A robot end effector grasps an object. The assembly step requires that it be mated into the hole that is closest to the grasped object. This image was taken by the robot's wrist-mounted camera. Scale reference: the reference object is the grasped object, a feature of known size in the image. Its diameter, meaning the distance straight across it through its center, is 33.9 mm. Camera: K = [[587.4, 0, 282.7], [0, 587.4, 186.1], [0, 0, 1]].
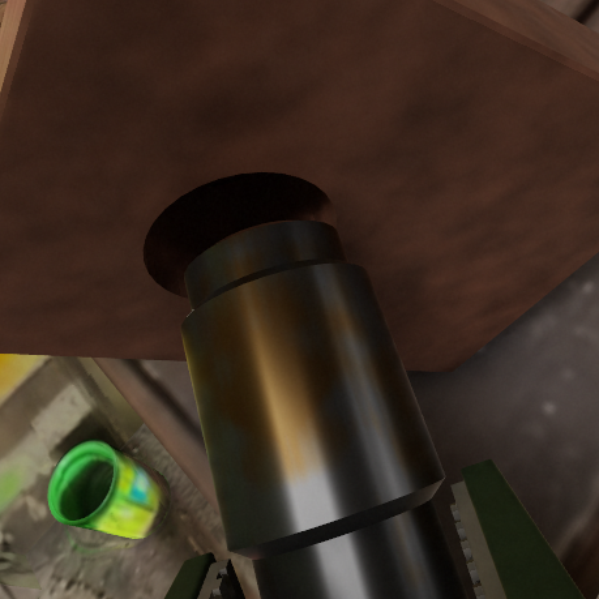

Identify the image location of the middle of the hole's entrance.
[243, 243]
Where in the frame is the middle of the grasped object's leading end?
[259, 249]
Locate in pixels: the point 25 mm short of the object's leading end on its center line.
[300, 385]
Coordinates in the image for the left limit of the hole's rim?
[147, 270]
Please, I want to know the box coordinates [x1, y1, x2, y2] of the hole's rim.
[143, 172, 336, 301]
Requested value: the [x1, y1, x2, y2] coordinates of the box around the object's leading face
[186, 212, 329, 280]
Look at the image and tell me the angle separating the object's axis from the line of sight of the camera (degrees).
69
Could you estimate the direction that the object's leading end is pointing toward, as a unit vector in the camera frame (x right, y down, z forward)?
[-0.29, -0.85, 0.44]
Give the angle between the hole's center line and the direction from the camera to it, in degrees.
52
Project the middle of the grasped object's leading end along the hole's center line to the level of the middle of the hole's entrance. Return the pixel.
[255, 234]
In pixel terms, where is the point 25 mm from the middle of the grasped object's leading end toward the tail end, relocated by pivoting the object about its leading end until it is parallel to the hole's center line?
[295, 373]
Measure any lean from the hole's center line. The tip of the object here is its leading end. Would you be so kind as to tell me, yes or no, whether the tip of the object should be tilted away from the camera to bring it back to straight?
Yes
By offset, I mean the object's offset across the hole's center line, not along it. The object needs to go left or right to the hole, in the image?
Left
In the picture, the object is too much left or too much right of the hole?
Too much right
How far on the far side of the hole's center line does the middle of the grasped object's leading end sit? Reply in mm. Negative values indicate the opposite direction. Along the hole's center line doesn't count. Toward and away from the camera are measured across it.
-1.7
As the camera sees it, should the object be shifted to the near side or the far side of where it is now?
the far side
